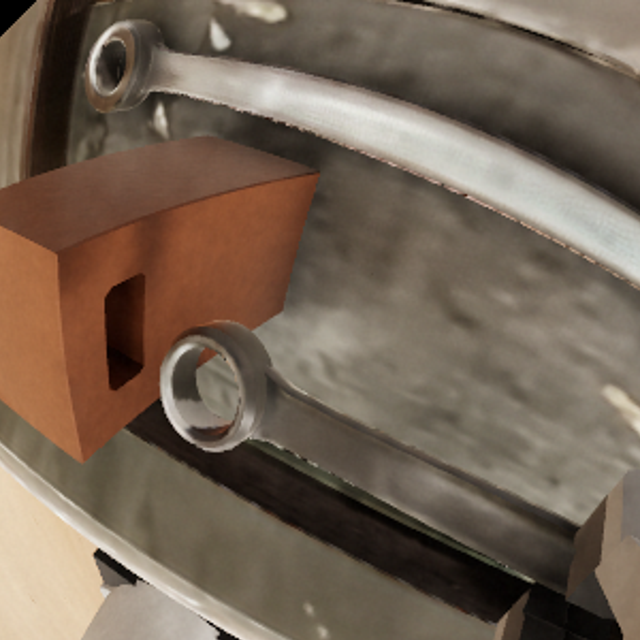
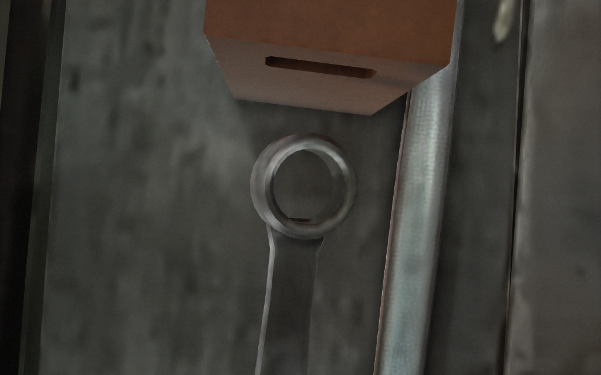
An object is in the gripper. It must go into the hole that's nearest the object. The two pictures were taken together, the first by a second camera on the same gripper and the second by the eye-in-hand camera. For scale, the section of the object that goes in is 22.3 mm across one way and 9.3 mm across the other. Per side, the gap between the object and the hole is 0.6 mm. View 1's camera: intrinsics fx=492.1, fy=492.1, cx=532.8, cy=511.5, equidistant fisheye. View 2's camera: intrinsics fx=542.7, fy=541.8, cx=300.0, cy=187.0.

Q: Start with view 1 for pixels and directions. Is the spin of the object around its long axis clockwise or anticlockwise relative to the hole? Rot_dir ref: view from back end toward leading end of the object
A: clockwise
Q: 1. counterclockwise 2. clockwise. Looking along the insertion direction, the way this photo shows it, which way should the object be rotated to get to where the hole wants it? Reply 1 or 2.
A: 1
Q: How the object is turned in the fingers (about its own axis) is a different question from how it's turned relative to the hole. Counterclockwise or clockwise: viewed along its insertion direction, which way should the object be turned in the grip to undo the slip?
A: It should be turned counterclockwise in the grip.
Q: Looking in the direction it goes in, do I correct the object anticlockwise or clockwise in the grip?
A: anticlockwise
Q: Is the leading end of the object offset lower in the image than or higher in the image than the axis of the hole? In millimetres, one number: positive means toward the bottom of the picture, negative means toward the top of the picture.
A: 0
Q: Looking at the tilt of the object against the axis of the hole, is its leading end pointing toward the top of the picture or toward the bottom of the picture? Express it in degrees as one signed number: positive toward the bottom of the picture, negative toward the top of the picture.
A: +1
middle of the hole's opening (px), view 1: (125, 334)
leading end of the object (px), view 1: (172, 362)
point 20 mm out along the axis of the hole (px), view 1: (194, 372)
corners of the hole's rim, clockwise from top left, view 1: (104, 291), (146, 270), (144, 370), (110, 395)
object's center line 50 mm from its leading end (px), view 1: (404, 483)
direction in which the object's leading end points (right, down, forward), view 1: [-0.88, -0.44, -0.19]
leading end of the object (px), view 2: (310, 133)
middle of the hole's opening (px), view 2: (319, 67)
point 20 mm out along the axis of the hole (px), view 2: (309, 161)
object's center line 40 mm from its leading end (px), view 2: (290, 319)
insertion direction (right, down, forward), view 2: [0.12, -0.99, -0.01]
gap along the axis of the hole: 14 mm
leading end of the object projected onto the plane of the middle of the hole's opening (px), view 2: (317, 67)
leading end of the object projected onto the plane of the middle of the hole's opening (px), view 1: (125, 336)
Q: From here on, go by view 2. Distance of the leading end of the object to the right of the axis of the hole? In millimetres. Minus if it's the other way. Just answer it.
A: 0
